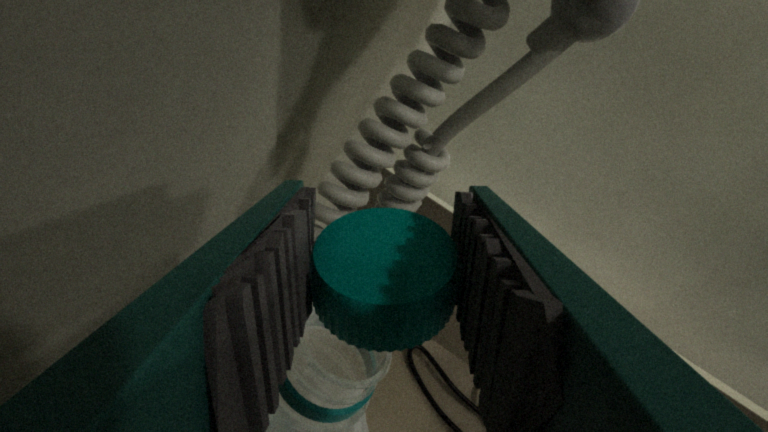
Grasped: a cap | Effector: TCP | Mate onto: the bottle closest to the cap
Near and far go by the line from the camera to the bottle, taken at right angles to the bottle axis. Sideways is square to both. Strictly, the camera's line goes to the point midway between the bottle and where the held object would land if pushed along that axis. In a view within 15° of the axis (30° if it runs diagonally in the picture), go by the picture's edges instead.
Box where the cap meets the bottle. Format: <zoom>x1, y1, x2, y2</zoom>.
<zoom>240, 132, 540, 432</zoom>
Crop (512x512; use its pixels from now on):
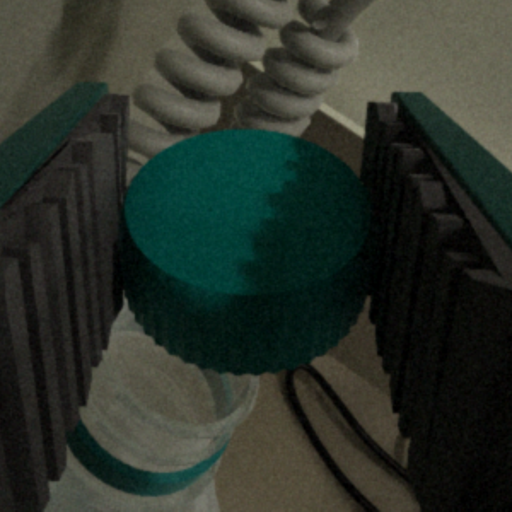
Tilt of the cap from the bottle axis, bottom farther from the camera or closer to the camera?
farther
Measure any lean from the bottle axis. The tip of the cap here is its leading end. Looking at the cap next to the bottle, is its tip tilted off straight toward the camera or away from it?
Its tip is tilted off away from the camera.
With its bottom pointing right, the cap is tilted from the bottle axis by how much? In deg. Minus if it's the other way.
+22
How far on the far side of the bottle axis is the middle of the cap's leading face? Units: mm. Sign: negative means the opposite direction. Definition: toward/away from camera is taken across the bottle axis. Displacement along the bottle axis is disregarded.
-3.2
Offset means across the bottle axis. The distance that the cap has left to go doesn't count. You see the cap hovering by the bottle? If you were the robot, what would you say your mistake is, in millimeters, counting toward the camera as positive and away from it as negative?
+3.2 mm
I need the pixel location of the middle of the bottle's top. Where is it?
(183, 346)
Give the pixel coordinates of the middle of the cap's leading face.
(245, 266)
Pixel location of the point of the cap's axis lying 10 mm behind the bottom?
(247, 210)
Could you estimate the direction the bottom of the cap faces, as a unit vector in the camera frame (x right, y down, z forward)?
[-0.03, 0.81, 0.59]
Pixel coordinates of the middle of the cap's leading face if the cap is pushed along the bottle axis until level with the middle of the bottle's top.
(176, 361)
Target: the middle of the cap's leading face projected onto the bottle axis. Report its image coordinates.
(251, 252)
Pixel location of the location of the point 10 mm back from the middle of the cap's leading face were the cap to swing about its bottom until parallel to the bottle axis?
(283, 214)
